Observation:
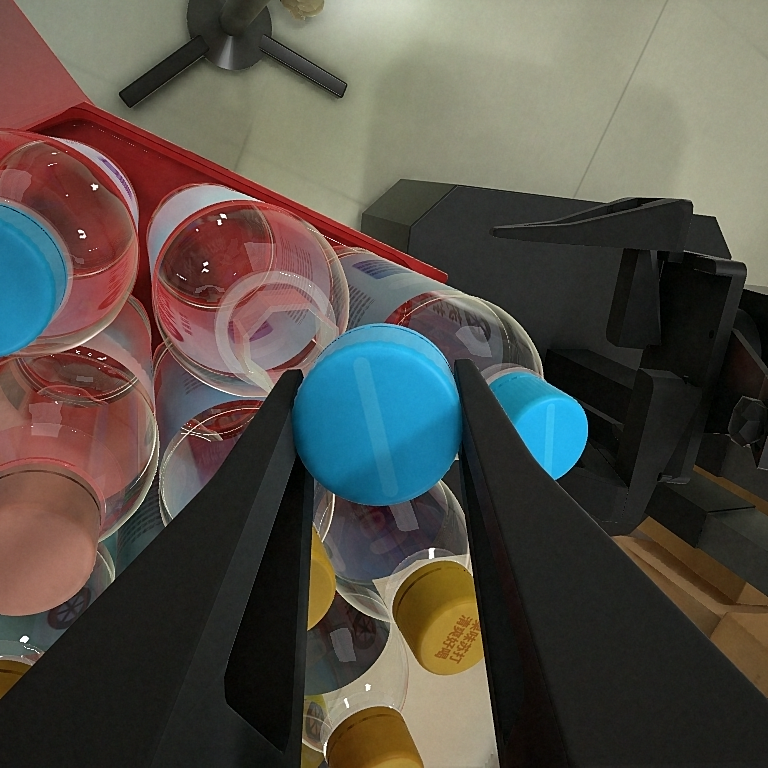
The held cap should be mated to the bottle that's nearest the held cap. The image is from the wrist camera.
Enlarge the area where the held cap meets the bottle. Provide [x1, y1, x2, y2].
[120, 220, 440, 540]
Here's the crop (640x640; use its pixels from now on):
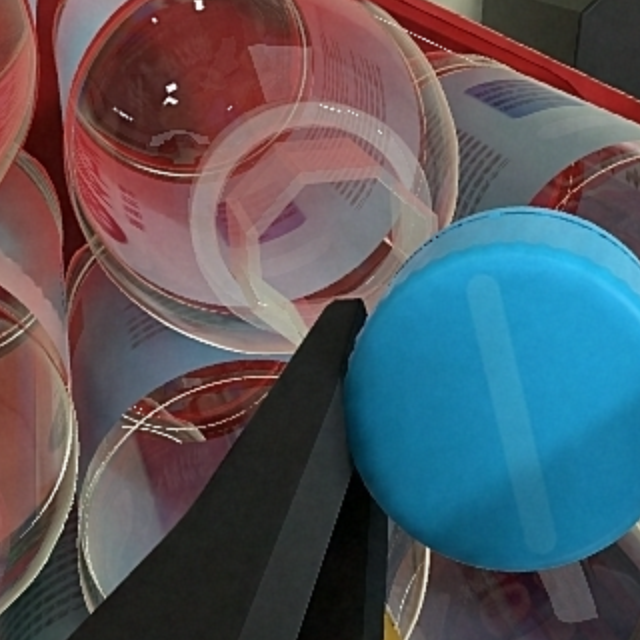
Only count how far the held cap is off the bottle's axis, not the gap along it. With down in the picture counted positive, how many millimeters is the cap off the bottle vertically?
1.6 mm
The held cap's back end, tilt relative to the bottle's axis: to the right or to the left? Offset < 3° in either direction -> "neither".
left
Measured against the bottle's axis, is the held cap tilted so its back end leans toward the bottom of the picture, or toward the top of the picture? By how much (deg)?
up, 7°
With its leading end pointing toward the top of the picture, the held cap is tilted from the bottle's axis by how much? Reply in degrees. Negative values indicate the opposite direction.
-7
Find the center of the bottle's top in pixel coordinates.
(346, 263)
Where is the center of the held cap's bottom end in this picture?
(523, 356)
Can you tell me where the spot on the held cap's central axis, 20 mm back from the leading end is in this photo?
(512, 416)
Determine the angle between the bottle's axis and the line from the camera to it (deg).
21°
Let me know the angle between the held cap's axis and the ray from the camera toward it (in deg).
15°
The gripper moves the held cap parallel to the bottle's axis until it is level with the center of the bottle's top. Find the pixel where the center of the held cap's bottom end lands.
(434, 266)
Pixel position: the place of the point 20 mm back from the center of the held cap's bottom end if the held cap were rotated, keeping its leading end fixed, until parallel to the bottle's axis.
(604, 438)
